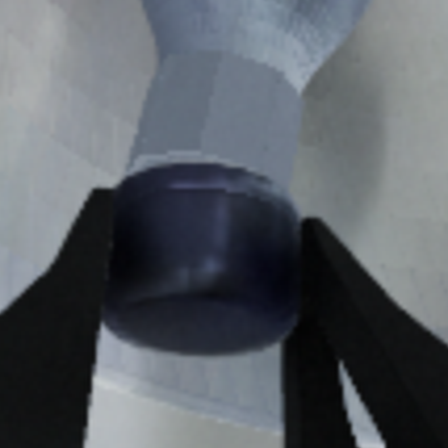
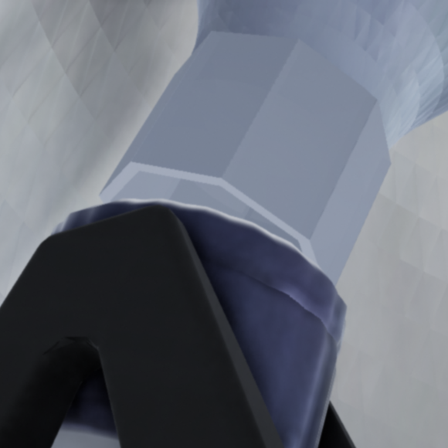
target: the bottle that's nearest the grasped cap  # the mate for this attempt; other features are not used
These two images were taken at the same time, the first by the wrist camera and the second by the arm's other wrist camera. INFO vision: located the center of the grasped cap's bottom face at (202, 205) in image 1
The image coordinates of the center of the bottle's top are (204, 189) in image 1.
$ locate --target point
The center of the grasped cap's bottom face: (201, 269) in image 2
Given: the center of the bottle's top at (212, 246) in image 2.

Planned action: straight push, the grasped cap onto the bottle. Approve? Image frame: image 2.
No. Tilt the grasped cap's rear end 10 deg to the left, pivoting on its leading end. Then slide it straight on.
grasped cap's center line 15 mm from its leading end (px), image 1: (197, 280)
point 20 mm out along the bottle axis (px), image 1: (181, 292)
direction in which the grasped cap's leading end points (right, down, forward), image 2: [0.28, -0.86, 0.42]
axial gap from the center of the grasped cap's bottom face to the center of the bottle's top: 3.2 mm
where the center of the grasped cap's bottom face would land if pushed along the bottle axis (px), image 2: (212, 247)
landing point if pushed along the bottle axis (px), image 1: (205, 189)
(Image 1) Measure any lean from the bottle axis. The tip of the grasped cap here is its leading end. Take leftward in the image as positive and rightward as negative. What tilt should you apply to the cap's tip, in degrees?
-8°
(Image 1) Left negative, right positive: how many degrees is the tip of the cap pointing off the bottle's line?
-8°
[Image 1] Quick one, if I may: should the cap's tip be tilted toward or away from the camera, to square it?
Toward
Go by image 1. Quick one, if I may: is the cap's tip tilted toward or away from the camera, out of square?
Away
